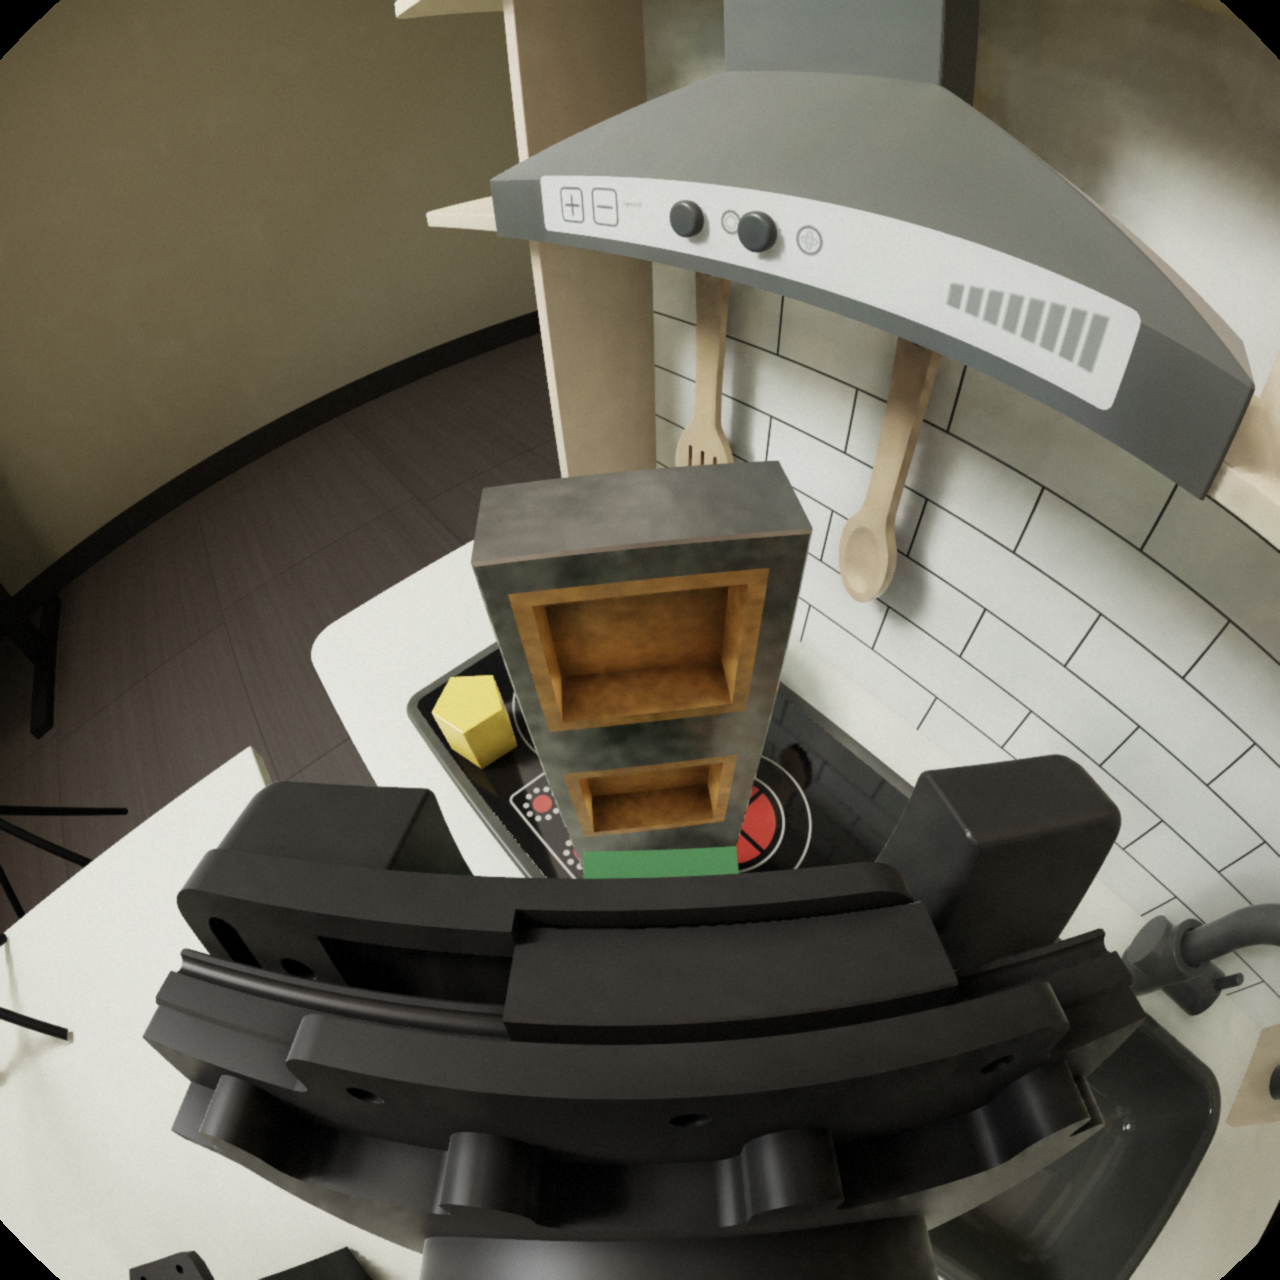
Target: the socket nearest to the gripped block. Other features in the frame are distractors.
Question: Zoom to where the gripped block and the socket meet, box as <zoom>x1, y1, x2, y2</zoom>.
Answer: <zoom>510, 650, 770, 910</zoom>
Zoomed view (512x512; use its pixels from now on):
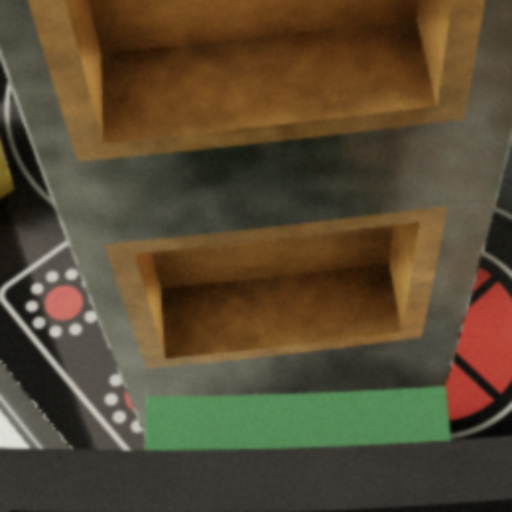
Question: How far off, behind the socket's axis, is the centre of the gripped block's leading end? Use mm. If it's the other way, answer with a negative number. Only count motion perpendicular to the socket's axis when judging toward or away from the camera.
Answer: -3.4
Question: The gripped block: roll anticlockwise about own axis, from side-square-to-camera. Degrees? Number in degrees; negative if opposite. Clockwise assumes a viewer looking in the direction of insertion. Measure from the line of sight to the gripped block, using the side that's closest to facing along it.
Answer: -1
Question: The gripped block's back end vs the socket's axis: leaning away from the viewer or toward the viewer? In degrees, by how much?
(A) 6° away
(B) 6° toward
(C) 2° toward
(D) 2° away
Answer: D
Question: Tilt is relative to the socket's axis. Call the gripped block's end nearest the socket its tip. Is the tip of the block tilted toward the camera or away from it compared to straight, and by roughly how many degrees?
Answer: Toward the camera, 2°
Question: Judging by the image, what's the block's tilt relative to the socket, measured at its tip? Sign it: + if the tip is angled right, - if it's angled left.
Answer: 5°
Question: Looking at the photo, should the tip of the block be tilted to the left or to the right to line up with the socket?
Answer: To the left.
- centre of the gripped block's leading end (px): (294, 432)
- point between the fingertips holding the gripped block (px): (288, 477)
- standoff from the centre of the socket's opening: 22.9 mm
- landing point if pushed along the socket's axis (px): (276, 288)
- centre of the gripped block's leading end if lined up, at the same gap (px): (299, 439)
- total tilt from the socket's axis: 5°
